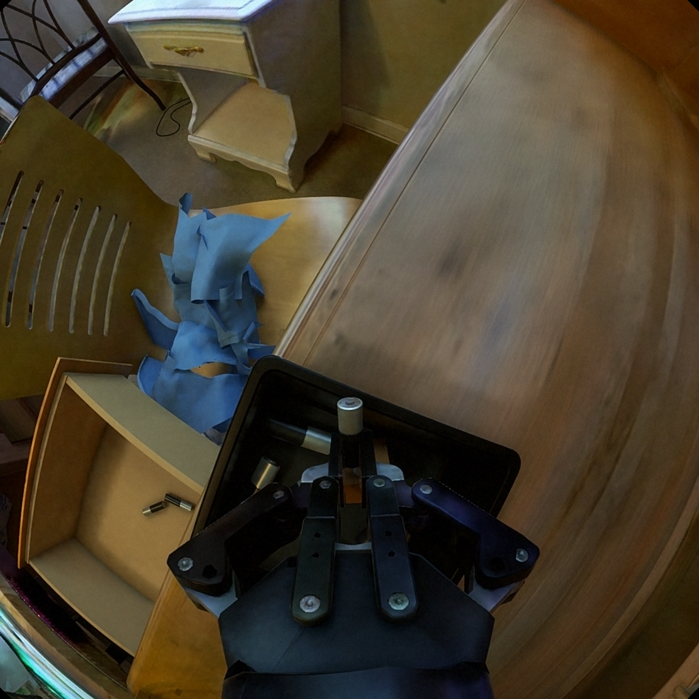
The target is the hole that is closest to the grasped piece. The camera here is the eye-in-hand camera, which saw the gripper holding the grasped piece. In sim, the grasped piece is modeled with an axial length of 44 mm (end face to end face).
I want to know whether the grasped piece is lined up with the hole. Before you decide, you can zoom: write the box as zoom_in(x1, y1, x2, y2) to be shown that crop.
zoom_in(290, 390, 410, 510)
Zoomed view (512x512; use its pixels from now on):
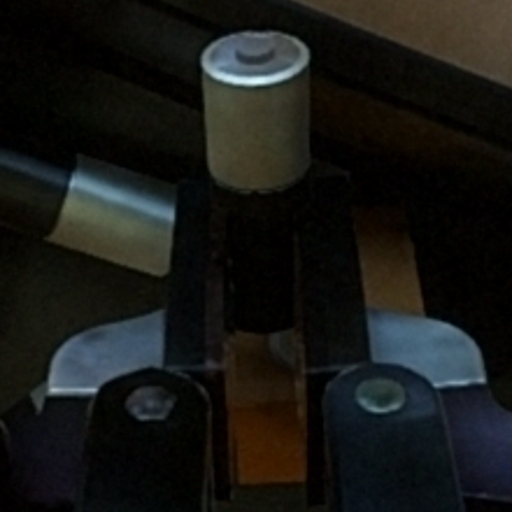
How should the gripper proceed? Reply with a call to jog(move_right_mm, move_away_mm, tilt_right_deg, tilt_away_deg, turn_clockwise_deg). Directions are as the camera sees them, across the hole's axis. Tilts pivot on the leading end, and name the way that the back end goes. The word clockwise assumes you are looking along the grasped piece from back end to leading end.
jog(8.3, 2.8, 0, -1, 0)
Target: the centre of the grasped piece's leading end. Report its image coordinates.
x=264, y=310
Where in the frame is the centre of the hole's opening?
x=327, y=340
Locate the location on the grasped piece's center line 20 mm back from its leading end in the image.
x=260, y=201
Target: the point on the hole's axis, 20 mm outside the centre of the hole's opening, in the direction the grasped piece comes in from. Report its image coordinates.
x=328, y=240
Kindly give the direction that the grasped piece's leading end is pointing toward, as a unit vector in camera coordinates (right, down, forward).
[0.03, 0.87, 0.49]
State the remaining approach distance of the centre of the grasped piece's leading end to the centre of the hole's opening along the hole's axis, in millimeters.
9.9 mm
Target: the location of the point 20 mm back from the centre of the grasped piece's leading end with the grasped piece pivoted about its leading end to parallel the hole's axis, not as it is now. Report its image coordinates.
x=260, y=202
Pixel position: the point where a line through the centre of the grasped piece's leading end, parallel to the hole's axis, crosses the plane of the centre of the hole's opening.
x=266, y=357
